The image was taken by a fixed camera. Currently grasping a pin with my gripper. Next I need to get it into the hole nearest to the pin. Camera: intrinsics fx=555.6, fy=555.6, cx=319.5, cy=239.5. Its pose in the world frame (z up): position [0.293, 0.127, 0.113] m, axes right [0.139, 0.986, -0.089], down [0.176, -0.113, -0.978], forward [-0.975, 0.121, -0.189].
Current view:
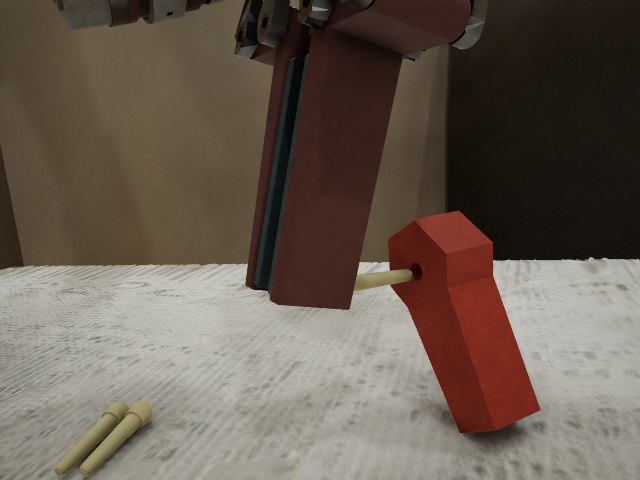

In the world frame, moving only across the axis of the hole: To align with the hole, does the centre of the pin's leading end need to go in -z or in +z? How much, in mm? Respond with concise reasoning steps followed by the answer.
Move down in the image ≈ -0.5 mm, along [0.30, 0.12, -0.95]
Move away from the camera ≈ -1.9 mm, along [-0.88, -0.35, -0.32]
z: -0.5 × -0.95 + -1.9 × -0.32 = 1.1 mm
=> +z, 1.1 mm

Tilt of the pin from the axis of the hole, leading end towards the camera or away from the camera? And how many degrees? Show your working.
Leading end at (410, 274)
10 mm back along its center line: (379, 279)
If it were straight, that would be at (381, 281)
The difference has a component of 1.6 px away from the camera
At about 1.98 px/mm, that's 1.6 / 1.98 = 0.8 mm
Its rear end leans asin(0.8 / 10) = 5° that way, so its leading end points towards the camera
=> Towards, 5°

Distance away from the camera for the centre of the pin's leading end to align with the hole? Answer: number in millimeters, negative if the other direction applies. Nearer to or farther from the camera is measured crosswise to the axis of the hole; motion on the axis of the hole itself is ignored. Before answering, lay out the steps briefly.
Leading end at (410, 274), hole at (416, 271)
Gap along the axis ≈ 0.8 mm
Pushed straight in, it lands at (412, 274)
Its miss has a component of 4.1 px away from the camera
Scale that way ≈ 2.12 px/mm
Offset = 4.1 / 2.12 = 1.9 mm
=> -1.9

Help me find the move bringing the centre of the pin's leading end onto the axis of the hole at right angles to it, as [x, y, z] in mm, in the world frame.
[1.6, 0.6, 1.1]

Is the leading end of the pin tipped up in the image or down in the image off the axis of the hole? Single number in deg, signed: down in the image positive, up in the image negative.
+5

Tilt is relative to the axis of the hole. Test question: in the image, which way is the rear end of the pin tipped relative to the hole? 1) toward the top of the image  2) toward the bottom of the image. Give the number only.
1

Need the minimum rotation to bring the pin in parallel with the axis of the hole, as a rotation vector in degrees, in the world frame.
[3, 1, 6]
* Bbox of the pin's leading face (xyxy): [407, 268, 413, 280]
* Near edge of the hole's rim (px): (421, 269)
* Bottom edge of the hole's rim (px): (418, 280)
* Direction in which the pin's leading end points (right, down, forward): [0.92, -0.11, 0.39]
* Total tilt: 7°
